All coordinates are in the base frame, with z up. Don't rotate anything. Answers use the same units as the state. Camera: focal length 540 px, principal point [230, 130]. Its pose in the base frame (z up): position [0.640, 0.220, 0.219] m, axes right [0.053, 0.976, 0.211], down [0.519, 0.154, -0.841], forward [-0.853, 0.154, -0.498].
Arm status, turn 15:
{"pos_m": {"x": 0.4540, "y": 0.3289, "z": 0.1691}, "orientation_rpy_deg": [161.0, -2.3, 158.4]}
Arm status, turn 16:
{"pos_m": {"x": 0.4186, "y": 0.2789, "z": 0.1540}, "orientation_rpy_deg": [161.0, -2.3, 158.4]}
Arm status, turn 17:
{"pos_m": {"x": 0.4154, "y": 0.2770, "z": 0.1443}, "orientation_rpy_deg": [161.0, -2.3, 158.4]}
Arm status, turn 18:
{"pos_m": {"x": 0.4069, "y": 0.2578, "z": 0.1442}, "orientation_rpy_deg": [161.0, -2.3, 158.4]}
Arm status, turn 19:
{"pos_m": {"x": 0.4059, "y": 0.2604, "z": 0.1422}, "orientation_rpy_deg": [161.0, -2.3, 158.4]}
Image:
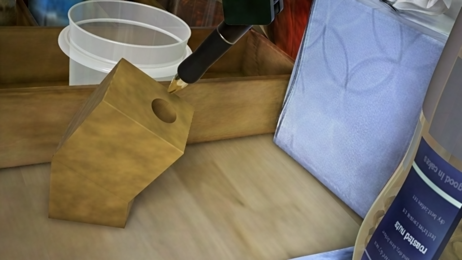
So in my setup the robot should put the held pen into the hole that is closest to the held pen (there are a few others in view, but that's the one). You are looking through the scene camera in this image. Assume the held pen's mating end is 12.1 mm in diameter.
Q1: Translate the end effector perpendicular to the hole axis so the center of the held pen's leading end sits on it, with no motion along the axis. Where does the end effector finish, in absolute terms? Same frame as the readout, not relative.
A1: {"x": 0.4074, "y": 0.2643, "z": 0.1398}
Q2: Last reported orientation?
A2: [161.0, -2.3, 158.4]
